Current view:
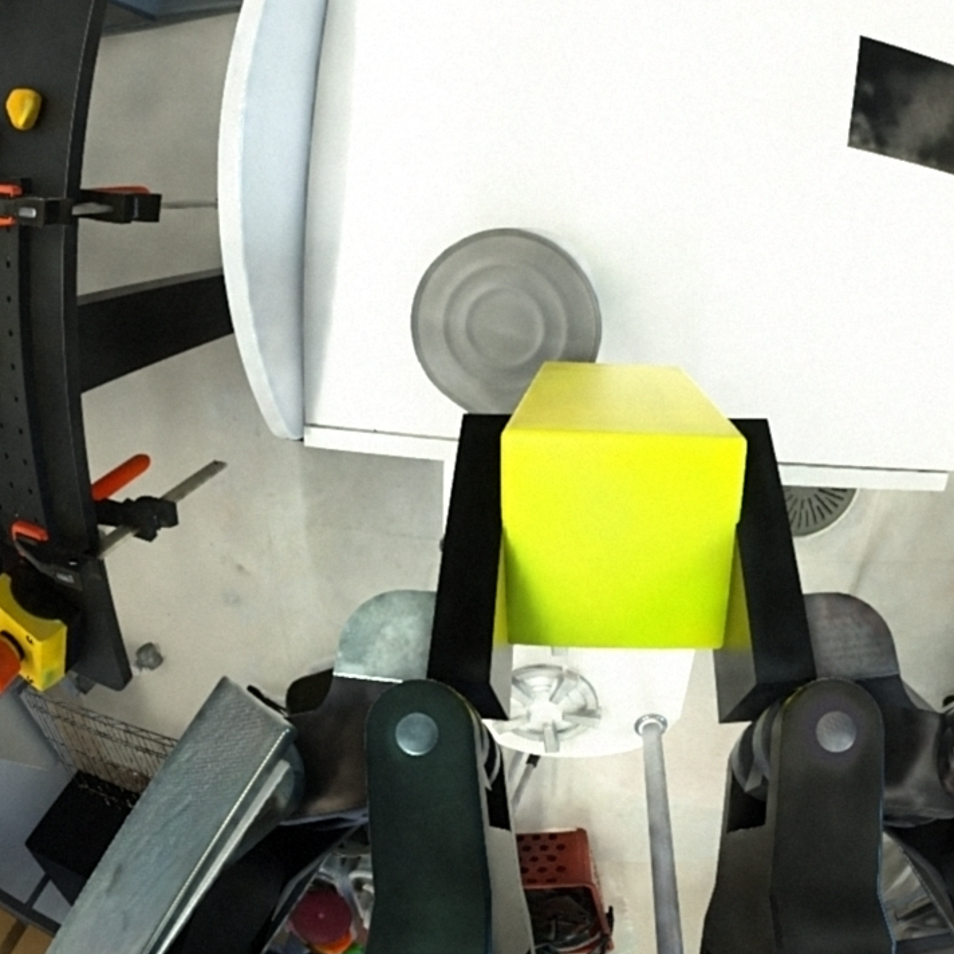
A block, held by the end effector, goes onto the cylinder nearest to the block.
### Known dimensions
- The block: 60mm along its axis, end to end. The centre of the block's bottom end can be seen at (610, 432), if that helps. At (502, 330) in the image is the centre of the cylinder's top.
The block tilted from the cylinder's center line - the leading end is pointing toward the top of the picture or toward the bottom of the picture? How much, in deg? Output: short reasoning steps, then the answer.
Leading end at (610, 432)
50 mm back along its center line: (617, 520)
If it were straight, that would be at (624, 546)
The difference has a component of 25.9 px toward the top of the picture
At about 6.39 px/mm, that's 25.9 / 6.39 = 4.1 mm
Its back end leans asin(4.1 / 50) = 5° that way, so its leading end points toward the bottom of the picture
Answer: Down, 5°
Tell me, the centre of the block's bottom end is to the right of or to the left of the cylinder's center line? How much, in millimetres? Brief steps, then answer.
Leading end at (610, 432), cylinder at (502, 330)
Gap along the axis ≈ 11.4 mm
Pushed straight on, it lands at (608, 416)
Its miss has a component of 104.9 px to the right
Scale that way ≈ 4.46 px/mm
Offset = 104.9 / 4.46 = 23.5 mm
Answer: Right, 23.5 mm
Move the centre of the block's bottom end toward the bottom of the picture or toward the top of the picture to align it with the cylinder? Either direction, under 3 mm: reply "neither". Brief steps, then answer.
Leading end at (610, 432), cylinder at (502, 330)
Gap along the axis ≈ 11.4 mm
Pushed straight on, it lands at (608, 416)
Its miss has a component of 86.9 px toward the bottom of the picture
Scale that way ≈ 4.34 px/mm
Offset = 86.9 / 4.34 = 20.0 mm
Answer: Up
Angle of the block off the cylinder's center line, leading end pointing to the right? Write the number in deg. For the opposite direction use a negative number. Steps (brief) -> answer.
Leading end at (610, 432)
50 mm back along its center line: (617, 520)
If it were straight, that would be at (624, 546)
The difference has a component of 7.4 px to the left
At about 7.26 px/mm, that's 7.4 / 7.26 = 1.0 mm
Its back end leans asin(1.0 / 50) = 1° that way, so its leading end points to the right
Answer: 1
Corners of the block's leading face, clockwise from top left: (543, 360), (682, 365), (673, 499), (541, 495)
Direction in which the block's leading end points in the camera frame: [0.00, -0.18, 0.98]
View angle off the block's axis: 14°
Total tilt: 5°
